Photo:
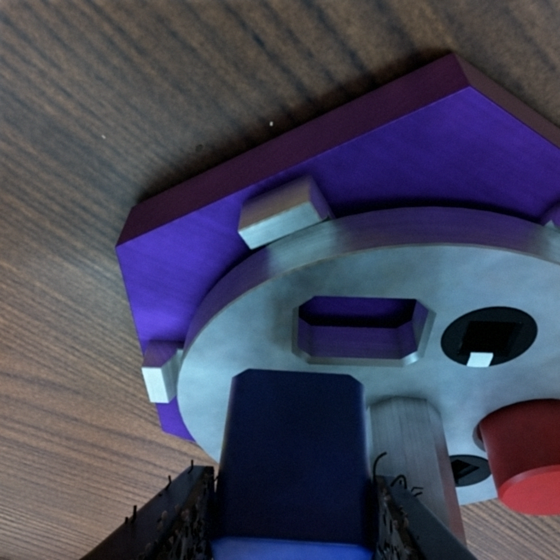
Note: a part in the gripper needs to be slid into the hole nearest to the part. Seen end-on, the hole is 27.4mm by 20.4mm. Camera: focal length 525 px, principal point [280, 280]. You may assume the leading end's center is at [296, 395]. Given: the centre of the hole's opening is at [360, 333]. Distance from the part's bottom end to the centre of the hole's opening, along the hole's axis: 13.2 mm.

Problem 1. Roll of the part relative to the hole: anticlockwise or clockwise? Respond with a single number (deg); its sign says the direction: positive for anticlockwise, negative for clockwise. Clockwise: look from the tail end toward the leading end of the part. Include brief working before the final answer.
Across its leading end, its midline runs from [233, 391] to [360, 399]
Matched to the hole, that would run from [233, 392] to [360, 398]
So it's rolled about 1° clockwise
So: -1

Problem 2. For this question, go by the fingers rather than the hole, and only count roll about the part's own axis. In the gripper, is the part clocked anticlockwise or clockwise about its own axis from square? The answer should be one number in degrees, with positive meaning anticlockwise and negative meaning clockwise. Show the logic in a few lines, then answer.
Across its leading end, its midline runs from [233, 391] to [360, 399]
Square in the fingers, that would run from [233, 392] to [360, 398]
So it's rolled about 1° clockwise
So: -1

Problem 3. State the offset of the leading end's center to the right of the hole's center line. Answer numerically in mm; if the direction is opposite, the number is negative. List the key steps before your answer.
Leading end at [296, 395], hole at [360, 333]
Gap along the axis ≈ 13.2 mm
Pushed straight in, it lands at [297, 345]
Its miss has a component of 62.9 px to the left
Scale that way ≈ 4.55 px/mm
Offset = 62.9 / 4.55 = 13.8 mm
So: -13.8

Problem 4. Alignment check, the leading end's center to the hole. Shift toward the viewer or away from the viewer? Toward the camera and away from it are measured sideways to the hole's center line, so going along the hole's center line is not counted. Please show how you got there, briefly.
Leading end at [296, 395], hole at [360, 333]
Gap along the axis ≈ 13.2 mm
Pushed straight in, it lands at [297, 345]
Its miss has a component of 10.4 px away from the viewer
Scale that way ≈ 2.92 px/mm
Offset = 10.4 / 2.92 = 3.6 mm
So: toward

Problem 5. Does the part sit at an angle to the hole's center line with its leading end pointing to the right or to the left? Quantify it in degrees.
1 deg right
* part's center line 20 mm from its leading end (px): [293, 491]
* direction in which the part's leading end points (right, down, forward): [0.06, -0.70, 0.71]
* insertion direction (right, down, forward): [0.04, -0.69, 0.72]
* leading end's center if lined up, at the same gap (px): [365, 384]
